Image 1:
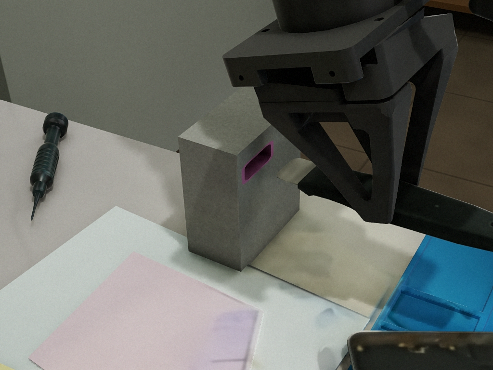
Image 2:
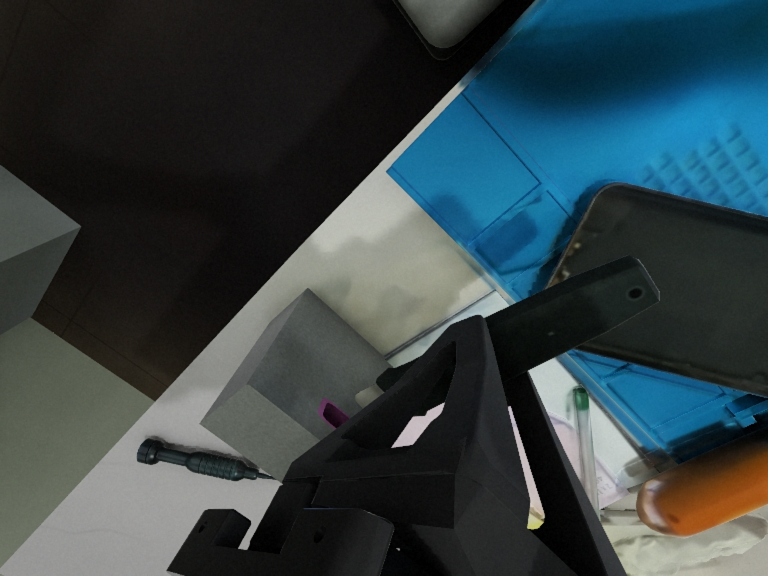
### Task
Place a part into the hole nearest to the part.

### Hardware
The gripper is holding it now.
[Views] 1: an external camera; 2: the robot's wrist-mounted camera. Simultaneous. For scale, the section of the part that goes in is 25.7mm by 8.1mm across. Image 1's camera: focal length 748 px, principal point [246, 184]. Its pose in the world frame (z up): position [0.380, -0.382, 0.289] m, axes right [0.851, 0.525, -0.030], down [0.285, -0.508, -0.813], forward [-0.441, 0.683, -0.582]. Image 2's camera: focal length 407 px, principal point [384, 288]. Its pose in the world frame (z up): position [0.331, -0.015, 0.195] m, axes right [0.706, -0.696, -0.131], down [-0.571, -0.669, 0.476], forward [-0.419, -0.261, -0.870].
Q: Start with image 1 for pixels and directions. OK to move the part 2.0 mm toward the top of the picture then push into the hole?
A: No. That move goes the wrong way. Tilt the part's rear end 6° to the far side, pivoting on its leading end. Shift the part 2.0 mm toward the bottom of the picture. Then push it straight in.
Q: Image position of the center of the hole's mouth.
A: [258, 162]
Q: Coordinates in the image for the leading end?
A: [284, 166]
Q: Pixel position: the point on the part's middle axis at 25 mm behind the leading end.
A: [324, 179]
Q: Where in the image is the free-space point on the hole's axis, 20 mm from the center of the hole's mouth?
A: [290, 172]
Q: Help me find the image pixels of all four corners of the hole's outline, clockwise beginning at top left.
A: [244, 166], [270, 142], [271, 157], [244, 182]
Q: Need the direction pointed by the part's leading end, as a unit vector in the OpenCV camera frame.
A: [-0.80, -0.28, 0.53]
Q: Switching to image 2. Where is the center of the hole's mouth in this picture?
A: [346, 426]
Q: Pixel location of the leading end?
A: [366, 411]
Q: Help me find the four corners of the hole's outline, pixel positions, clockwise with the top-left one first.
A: [327, 400], [369, 434], [365, 452], [321, 416]
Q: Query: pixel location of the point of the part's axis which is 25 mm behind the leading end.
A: [410, 390]
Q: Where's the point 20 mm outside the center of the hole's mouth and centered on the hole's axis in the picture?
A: [376, 406]
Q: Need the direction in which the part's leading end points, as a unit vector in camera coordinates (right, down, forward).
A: [-0.75, 0.48, 0.44]
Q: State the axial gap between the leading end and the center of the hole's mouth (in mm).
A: 15.3
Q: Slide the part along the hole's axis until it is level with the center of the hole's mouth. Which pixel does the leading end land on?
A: [343, 426]
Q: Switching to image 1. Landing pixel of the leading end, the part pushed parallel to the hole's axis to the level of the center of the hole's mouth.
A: [259, 158]
